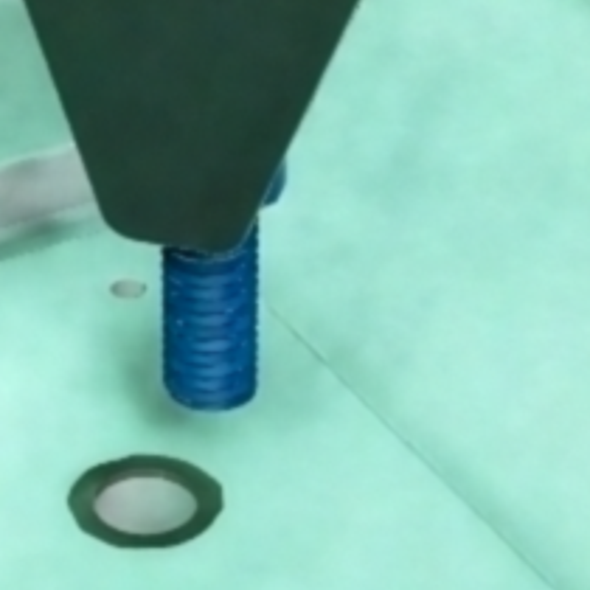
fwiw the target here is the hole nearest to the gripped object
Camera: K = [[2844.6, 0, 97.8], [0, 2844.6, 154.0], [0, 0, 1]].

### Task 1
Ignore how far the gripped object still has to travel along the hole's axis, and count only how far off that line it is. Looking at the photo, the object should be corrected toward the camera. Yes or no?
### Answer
Yes

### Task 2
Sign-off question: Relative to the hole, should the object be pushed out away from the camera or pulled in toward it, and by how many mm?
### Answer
In toward the camera, 5.3 mm
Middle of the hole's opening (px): (145, 501)
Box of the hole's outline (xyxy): [93, 468, 198, 534]
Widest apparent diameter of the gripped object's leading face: 95 px
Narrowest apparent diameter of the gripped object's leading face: 54 px
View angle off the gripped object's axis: 55°

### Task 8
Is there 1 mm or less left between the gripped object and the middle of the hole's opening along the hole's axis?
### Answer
No
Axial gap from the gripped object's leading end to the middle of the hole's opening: 8.1 mm
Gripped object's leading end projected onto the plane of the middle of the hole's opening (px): (209, 461)
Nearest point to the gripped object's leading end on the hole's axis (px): (144, 423)
